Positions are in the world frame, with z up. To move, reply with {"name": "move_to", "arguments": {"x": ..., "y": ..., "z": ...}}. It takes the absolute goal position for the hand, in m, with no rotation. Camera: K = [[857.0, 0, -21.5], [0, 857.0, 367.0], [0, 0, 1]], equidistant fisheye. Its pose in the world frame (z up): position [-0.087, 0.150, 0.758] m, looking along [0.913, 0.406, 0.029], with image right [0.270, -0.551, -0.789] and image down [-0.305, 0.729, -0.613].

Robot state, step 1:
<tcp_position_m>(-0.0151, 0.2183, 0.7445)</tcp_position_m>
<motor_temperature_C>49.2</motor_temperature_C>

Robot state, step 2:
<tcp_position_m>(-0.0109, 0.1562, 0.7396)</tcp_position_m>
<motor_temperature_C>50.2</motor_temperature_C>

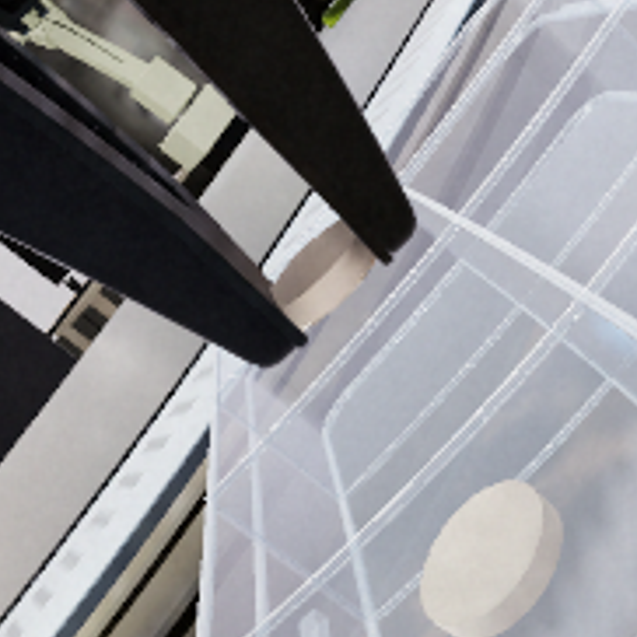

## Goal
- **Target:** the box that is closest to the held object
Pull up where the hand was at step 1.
(-0.0151, 0.2183, 0.7445)
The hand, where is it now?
(-0.0109, 0.1562, 0.7396)
